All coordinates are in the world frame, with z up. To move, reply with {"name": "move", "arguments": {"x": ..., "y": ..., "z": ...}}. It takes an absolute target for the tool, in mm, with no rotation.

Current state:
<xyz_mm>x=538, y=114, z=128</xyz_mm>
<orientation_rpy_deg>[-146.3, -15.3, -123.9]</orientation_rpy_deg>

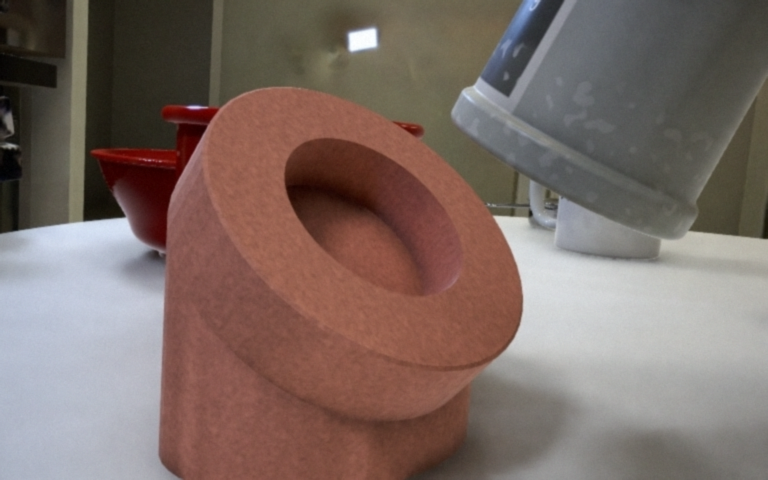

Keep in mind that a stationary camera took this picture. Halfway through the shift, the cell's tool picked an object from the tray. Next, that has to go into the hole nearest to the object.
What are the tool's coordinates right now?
x=538, y=114, z=128
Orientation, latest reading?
[-146.3, -15.3, -123.9]
